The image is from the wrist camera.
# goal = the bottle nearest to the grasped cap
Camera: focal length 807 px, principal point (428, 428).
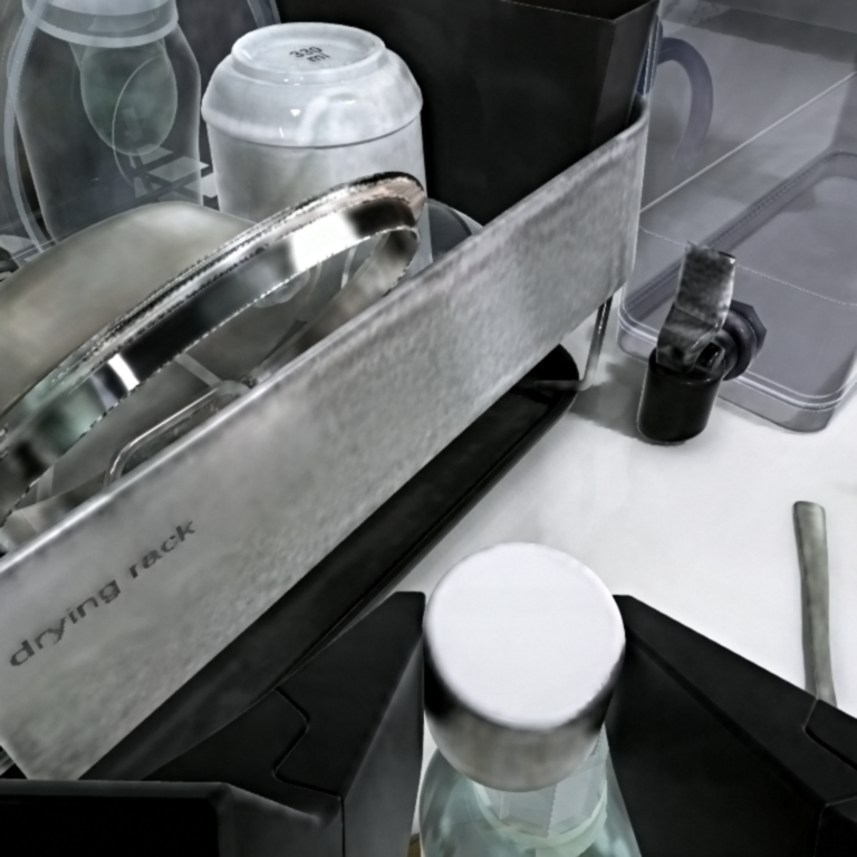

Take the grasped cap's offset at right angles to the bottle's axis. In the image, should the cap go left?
No

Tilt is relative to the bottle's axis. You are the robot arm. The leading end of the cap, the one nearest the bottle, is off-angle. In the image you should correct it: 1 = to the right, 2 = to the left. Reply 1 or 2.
1

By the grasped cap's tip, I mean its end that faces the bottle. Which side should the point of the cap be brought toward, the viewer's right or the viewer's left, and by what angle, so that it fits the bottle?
The viewer's right, 2°

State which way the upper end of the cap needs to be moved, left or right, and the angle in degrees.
Left, 2 degrees

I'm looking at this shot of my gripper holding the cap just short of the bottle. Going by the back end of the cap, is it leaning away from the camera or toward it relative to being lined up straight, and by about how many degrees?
Toward the camera, 7°

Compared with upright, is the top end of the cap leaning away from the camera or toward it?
toward
